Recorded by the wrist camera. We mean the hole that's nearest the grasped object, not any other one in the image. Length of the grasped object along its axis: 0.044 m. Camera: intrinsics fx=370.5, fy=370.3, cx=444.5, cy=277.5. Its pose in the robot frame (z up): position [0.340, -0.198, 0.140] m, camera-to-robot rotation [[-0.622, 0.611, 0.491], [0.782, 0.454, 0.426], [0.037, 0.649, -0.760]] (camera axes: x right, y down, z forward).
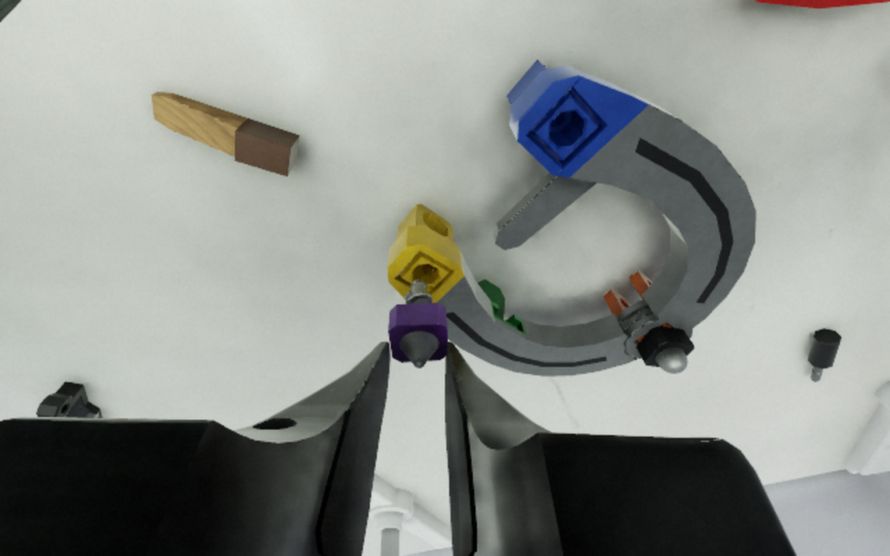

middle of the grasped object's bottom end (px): (418, 283)
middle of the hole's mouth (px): (425, 275)
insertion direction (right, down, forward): [-0.04, -0.65, 0.76]
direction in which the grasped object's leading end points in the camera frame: [-0.06, -0.65, 0.76]
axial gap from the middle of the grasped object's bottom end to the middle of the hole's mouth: 0.87 cm
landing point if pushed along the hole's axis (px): (419, 270)
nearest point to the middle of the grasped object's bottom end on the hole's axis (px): (425, 288)

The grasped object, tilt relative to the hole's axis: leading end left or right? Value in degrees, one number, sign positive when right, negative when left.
-1

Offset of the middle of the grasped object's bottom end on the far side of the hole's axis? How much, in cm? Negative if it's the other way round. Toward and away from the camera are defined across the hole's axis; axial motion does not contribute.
-0.30

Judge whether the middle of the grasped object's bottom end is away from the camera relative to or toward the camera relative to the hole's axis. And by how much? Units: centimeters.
toward, 0.30 cm

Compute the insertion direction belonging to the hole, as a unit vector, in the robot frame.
[0.00, 0.00, -1.00]

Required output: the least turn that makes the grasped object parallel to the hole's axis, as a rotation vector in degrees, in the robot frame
[1, 1, 0]
